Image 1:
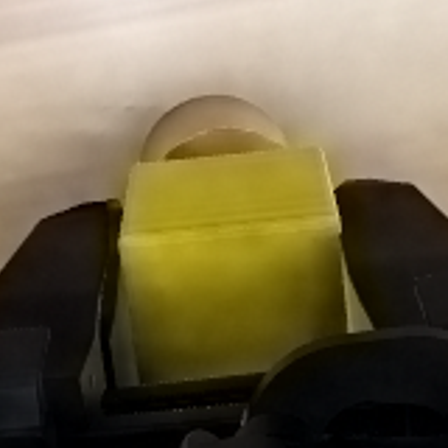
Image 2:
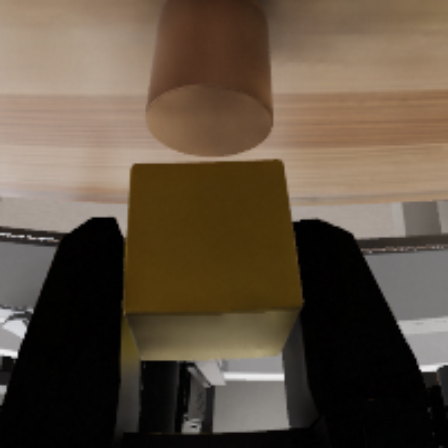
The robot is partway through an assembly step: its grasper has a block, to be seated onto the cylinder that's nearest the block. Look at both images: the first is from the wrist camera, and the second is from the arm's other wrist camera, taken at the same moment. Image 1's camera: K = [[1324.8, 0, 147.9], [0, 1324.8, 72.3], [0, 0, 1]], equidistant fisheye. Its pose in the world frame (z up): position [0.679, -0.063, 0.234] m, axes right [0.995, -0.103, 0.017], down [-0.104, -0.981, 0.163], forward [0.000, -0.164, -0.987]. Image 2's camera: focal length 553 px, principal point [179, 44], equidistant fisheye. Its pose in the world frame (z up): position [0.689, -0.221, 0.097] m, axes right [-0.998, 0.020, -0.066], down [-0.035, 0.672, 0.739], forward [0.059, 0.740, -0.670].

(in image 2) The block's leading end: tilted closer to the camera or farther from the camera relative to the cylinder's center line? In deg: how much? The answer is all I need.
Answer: 6 degrees farther
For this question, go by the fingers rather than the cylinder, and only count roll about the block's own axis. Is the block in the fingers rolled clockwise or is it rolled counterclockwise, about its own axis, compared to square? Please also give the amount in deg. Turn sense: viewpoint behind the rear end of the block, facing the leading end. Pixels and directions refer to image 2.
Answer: 1 degree clockwise
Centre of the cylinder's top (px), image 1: [227, 214]
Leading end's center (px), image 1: [235, 247]
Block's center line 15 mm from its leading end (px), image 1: [237, 289]
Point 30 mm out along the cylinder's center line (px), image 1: [244, 272]
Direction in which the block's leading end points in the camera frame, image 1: [0.04, -0.26, 0.96]
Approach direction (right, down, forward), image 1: [-0.02, -0.16, 0.99]
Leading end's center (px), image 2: [206, 202]
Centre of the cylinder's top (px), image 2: [209, 125]
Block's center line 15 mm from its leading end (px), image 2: [209, 270]
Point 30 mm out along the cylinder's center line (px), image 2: [203, 256]
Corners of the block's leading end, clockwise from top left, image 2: [129, 160], [284, 156], [268, 233], [143, 237]
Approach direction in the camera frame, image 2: [0.07, -0.74, 0.67]
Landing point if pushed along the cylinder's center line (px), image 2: [209, 125]
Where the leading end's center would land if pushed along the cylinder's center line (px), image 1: [226, 213]
